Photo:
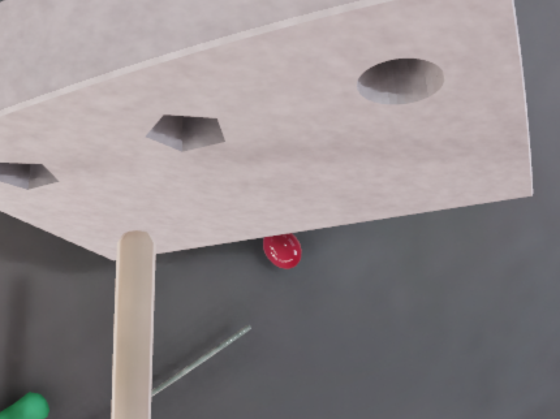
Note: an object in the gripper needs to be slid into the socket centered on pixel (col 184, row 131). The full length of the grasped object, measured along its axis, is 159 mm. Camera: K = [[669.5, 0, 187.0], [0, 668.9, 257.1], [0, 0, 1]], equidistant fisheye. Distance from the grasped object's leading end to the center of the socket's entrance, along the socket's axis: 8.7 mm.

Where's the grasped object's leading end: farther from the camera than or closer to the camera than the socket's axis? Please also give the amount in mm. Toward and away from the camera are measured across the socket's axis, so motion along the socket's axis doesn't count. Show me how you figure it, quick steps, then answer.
Leading end at [136, 230], socket at [184, 131]
Gap along the axis ≈ 8.7 mm
Pushed straight in, it lands at [138, 163]
Its miss has a component of 33.4 px farther from the camera
Scale that way ≈ 3.7 px/mm
Offset = 33.4 / 3.7 = 9.0 mm
Final answer: Farther, 9.0 mm

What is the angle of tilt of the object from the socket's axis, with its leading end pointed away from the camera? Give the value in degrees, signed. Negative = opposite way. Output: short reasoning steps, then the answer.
If it were straight, the object would be seen about 71° from end-on
It's seen about 80° from end-on
Its rear end leans 80 - 71 = 9° farther from the camera, so its leading end points closer to the camera
Final answer: -9

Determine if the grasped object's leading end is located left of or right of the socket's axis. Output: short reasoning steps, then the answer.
Leading end at [136, 230], socket at [184, 131]
Gap along the axis ≈ 8.7 mm
Pushed straight in, it lands at [138, 163]
Its miss has a component of 45.1 px left
Scale that way ≈ 8.53 px/mm
Offset = 45.1 / 8.53 = 5.3 mm
Final answer: Left

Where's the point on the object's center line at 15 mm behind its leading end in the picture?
[131, 356]

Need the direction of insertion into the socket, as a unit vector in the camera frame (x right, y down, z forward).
[0.01, -0.96, 0.29]

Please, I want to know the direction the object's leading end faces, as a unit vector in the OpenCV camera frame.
[0.03, -0.99, 0.13]
